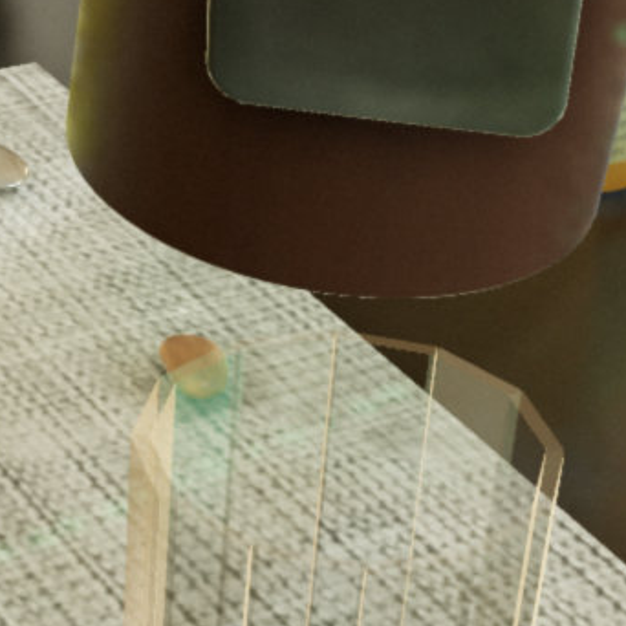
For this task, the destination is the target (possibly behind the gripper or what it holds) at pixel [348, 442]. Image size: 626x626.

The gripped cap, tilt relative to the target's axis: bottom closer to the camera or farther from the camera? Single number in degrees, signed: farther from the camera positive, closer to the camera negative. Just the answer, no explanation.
1.3
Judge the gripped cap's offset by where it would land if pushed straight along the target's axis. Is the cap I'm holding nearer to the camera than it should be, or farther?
It's farther than it should be.
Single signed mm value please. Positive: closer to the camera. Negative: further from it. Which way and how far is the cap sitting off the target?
-4.3
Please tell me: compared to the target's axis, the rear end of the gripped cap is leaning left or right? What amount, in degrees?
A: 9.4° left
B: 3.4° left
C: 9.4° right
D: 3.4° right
D
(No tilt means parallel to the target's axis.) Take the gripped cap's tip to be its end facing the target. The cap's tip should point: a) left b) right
b
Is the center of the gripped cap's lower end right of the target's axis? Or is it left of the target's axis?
Left
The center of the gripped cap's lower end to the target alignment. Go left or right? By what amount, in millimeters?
Right, 3.1 mm
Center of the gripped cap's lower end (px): [334, 157]
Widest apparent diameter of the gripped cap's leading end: 536 px
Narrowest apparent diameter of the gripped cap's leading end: 255 px
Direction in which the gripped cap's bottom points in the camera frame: [-0.15, 0.78, 0.61]
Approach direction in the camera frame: [-0.09, 0.80, 0.59]
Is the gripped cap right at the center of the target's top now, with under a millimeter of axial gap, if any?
No
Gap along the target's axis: 21.7 mm
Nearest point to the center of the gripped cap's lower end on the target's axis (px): [374, 189]
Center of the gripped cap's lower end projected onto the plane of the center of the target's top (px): [311, 407]
